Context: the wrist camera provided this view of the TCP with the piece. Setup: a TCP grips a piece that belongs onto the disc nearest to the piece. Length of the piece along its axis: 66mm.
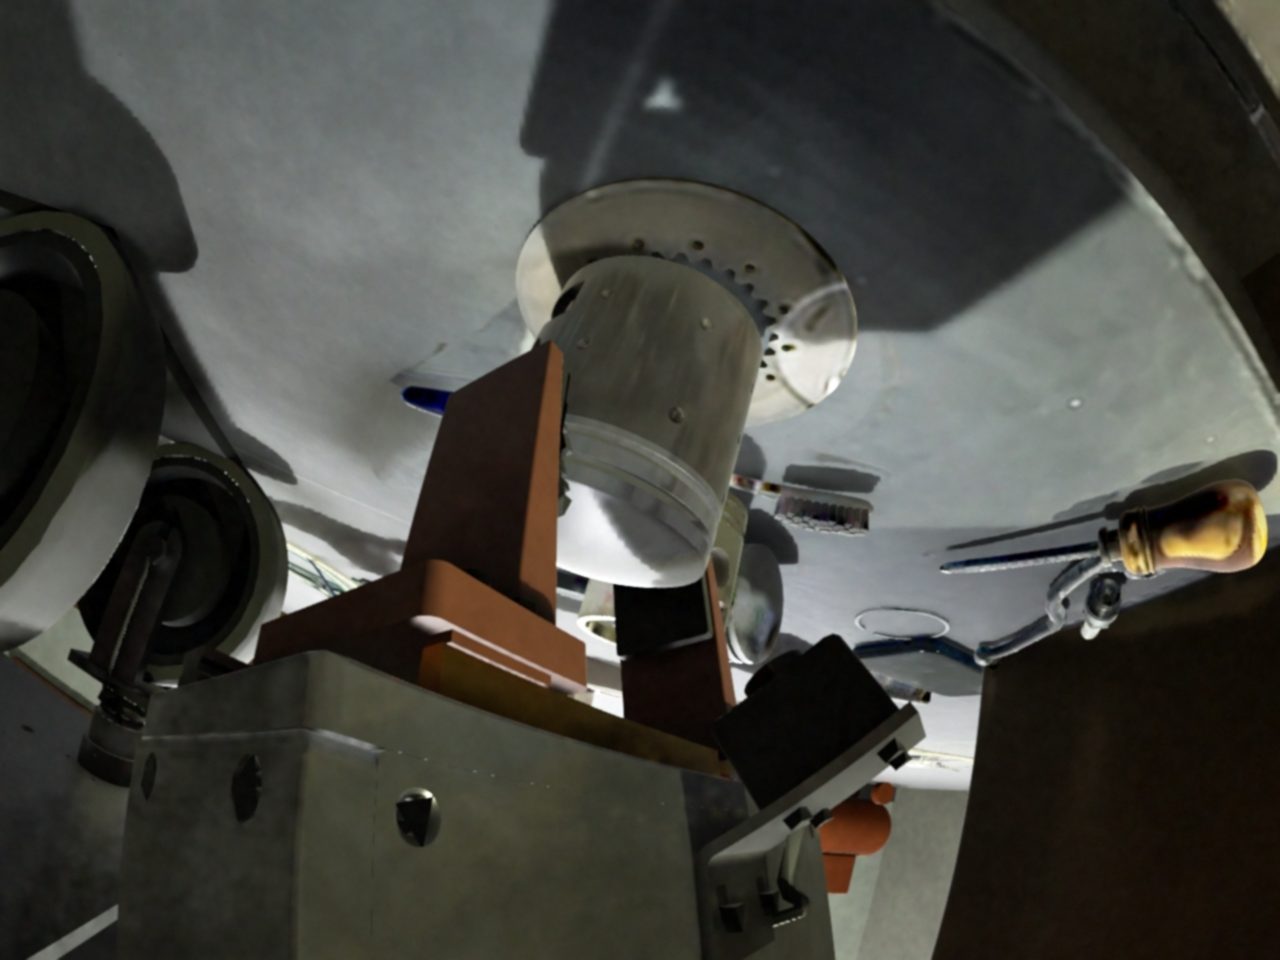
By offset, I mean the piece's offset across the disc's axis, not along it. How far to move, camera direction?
1.2 mm away from the camera.
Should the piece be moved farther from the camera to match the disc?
Yes
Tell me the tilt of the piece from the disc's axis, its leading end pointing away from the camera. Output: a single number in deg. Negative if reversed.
-2
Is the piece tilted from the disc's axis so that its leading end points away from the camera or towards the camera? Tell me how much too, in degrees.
Towards, 2 degrees
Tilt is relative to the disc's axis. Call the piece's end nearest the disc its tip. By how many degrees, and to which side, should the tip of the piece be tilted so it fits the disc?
3° to the left
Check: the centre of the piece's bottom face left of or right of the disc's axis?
Left
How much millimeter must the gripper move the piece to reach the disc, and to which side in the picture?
5.1 mm to the right
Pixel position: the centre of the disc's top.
(680, 328)
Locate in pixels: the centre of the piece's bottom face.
(658, 336)
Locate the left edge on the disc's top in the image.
(514, 283)
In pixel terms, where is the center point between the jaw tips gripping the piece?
(593, 468)
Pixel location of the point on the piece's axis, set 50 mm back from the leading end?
(596, 497)
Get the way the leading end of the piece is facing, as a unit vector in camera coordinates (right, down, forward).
[0.30, -0.85, 0.42]
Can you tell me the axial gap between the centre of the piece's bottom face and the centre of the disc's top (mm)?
6.2 mm
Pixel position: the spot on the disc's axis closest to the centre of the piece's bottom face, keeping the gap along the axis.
(675, 344)
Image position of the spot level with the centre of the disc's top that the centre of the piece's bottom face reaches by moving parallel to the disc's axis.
(663, 320)
